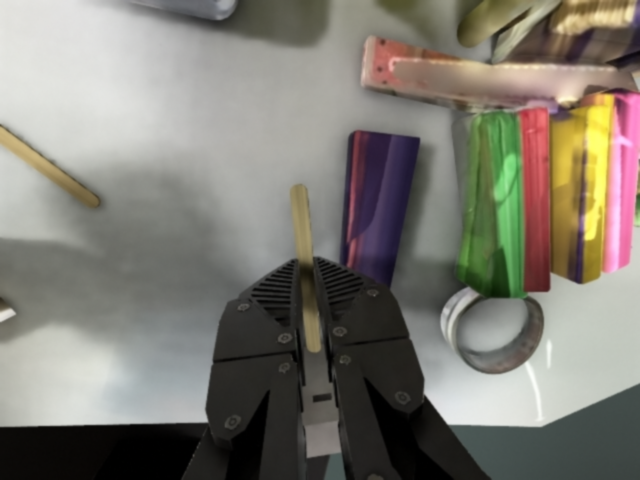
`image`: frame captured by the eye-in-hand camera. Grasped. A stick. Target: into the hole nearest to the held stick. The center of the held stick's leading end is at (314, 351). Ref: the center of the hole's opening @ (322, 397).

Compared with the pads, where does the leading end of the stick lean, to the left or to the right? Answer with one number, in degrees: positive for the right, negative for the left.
0

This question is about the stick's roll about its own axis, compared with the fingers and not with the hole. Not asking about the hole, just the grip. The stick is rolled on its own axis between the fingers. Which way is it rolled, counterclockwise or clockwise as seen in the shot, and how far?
Clockwise, 14°

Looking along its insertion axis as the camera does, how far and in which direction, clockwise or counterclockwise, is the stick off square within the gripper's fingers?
It's 14° clockwise off square in the fingers.

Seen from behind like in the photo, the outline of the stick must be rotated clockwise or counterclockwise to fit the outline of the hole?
counterclockwise

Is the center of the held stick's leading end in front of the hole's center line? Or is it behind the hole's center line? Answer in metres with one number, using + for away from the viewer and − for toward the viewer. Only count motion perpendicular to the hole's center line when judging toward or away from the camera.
0.0082

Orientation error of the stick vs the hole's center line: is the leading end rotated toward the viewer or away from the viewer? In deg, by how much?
Away, 1°
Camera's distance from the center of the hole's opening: 19.4 cm
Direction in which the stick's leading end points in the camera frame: [0.07, 0.95, 0.31]
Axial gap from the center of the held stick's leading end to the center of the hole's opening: 0.0314 m
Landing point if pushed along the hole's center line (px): (318, 387)
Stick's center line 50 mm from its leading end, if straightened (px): (306, 284)
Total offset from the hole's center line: 0.0084 m
